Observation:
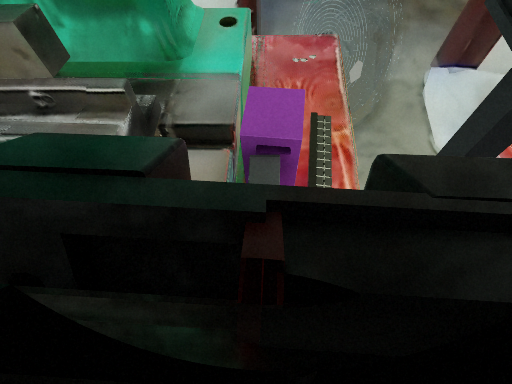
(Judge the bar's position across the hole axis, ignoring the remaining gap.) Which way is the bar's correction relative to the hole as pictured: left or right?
Right

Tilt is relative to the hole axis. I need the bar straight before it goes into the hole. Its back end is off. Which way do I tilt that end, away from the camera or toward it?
Toward the camera.

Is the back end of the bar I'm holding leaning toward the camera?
No.

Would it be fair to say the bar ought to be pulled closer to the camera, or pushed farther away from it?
pulled

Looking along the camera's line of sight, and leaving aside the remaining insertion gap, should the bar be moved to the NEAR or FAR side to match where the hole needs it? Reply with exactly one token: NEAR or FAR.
NEAR

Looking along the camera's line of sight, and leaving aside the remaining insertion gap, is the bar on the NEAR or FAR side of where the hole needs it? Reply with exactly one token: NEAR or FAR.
FAR

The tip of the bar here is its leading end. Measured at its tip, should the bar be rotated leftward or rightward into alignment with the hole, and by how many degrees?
Rightward, 5.3°
